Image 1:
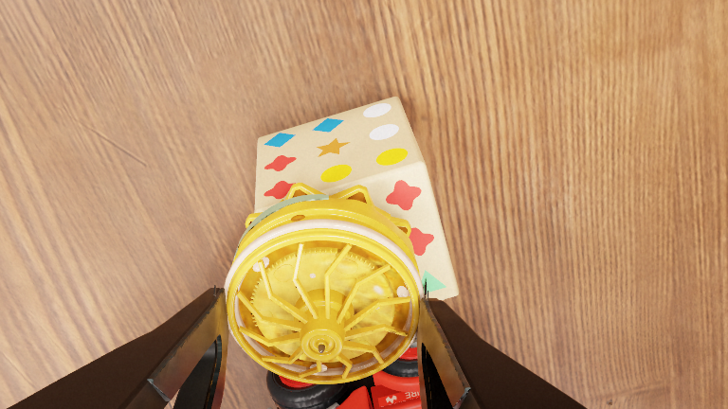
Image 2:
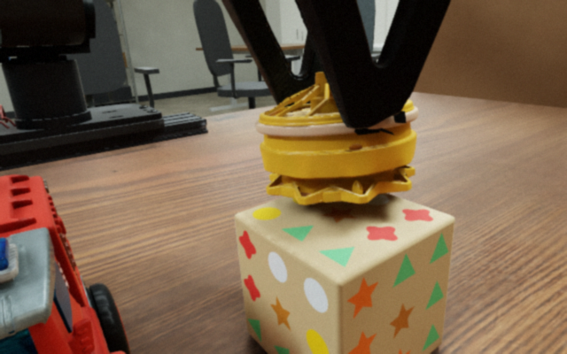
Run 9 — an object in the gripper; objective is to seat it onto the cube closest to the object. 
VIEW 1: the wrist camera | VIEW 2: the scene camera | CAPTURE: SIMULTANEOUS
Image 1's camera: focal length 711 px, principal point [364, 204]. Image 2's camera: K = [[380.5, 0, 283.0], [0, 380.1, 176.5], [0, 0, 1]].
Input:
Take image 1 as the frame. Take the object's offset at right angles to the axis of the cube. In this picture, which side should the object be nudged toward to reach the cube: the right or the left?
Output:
It should be nudged toward the right.
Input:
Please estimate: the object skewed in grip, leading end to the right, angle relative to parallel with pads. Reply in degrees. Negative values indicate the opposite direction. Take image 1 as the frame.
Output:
0
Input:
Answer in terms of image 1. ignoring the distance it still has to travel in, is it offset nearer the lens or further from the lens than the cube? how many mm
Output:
nearer the lens, 6.6 mm
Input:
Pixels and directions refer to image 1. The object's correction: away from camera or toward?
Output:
Away from the camera.
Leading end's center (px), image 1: [327, 257]
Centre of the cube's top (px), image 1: [363, 257]
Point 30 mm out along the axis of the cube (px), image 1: [377, 324]
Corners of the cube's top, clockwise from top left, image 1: [253, 214], [425, 161], [461, 296], [309, 342]
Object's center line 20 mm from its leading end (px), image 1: [324, 302]
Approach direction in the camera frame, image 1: [-0.12, -0.50, 0.86]
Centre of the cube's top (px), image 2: [340, 213]
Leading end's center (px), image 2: [338, 181]
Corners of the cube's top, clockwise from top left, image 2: [232, 211], [340, 174], [458, 215], [340, 281]
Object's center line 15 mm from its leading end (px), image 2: [336, 137]
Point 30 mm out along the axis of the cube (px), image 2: [340, 119]
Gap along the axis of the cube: 6.2 mm
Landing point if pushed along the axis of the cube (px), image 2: [338, 198]
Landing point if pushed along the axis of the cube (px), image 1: [326, 245]
